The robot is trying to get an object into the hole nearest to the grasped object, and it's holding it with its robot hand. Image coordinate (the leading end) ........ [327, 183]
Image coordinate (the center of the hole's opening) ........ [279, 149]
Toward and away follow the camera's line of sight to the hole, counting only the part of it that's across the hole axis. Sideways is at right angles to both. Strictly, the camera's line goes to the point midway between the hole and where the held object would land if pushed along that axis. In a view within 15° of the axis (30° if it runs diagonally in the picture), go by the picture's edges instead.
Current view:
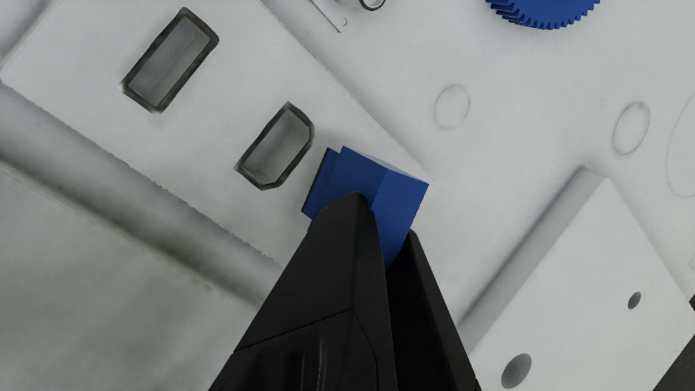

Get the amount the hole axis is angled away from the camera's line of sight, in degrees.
30.7°

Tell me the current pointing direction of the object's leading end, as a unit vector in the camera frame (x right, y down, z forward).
[-0.51, -0.33, 0.79]

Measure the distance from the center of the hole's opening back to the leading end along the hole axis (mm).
23.2 mm

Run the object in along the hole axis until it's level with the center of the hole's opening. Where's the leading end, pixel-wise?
[285, 154]

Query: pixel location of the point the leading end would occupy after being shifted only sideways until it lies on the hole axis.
[320, 178]

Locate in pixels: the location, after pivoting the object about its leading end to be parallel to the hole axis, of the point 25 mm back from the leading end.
[385, 224]

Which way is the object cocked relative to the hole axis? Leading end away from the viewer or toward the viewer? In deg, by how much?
away, 1.0°

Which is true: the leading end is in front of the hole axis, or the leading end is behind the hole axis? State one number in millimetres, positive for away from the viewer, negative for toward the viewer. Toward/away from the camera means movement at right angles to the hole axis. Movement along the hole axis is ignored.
2.4

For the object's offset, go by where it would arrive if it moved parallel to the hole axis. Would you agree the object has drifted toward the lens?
No

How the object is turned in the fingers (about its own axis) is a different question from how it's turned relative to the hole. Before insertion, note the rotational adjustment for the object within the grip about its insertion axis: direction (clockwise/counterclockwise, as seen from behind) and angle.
Clockwise, 14.4°

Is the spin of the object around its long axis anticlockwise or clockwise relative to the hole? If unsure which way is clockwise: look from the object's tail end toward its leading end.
anticlockwise

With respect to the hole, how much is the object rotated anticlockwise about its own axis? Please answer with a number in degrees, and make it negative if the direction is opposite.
18.2

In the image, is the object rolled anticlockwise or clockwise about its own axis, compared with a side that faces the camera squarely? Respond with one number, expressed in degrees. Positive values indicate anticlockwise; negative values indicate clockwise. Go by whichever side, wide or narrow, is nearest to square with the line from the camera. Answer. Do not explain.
12.4

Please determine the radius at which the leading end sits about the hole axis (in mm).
2.4 mm

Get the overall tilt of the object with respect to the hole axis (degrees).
1.6°
